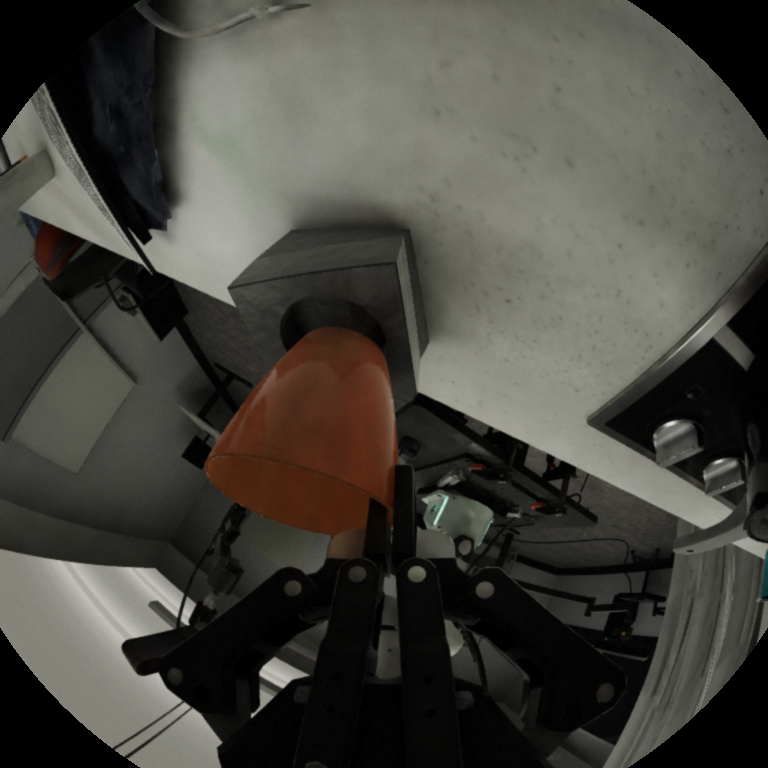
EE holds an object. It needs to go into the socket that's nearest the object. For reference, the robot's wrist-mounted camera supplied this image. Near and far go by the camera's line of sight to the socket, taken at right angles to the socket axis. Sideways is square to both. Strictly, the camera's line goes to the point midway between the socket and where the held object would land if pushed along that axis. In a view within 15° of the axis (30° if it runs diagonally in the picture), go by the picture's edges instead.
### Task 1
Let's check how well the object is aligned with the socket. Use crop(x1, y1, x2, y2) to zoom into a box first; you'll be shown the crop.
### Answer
crop(230, 240, 550, 560)
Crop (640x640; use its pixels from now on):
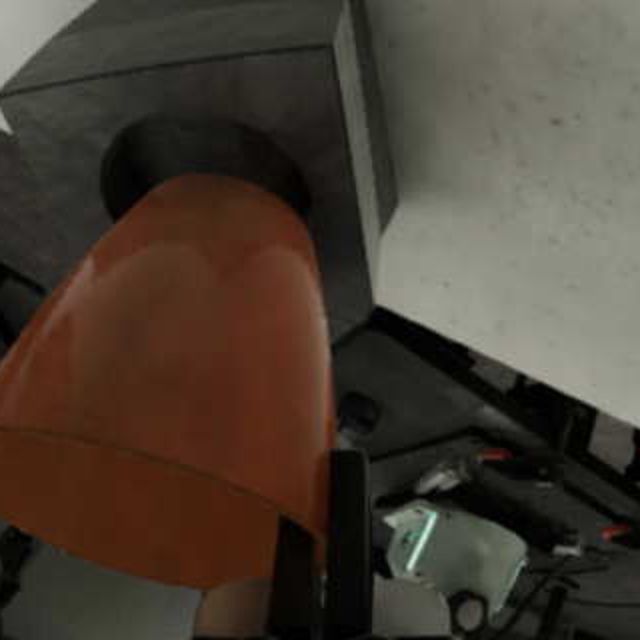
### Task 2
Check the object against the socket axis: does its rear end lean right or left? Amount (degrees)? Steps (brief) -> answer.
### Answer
Leading end at (222, 245)
50 mm back along its center line: (171, 406)
If it were straight, that would be at (169, 406)
The difference has a component of 1.8 px right
At about 4.65 px/mm, that's 1.8 / 4.65 = 0.4 mm
Its rear end leans asin(0.4 / 50) = 0° that way
Final answer: 0 deg
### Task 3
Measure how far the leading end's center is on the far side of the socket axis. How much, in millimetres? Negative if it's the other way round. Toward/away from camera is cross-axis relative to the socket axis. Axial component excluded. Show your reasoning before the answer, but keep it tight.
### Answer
Leading end at (222, 245), socket at (202, 204)
Gap along the axis ≈ 6.9 mm
Pushed straight in, it lands at (228, 228)
Its miss has a component of 12.5 px away from the camera
Scale that way ≈ 2.68 px/mm
Offset = 12.5 / 2.68 = 4.7 mm
Final answer: 4.7
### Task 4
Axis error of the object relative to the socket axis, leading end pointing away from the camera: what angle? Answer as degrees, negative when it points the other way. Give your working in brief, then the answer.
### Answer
If it were straight, the object would be seen about 46° from end-on
It's seen about 46° from end-on
Its rear end leans 46 - 46 = 0°
Final answer: 0
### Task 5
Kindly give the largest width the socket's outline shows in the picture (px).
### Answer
220 px
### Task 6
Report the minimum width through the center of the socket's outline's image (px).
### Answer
162 px
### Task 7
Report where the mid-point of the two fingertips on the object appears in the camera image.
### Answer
(329, 480)
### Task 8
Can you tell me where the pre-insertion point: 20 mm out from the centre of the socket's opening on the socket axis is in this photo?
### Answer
(181, 257)
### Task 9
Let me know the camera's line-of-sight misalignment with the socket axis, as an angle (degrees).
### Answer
44 deg
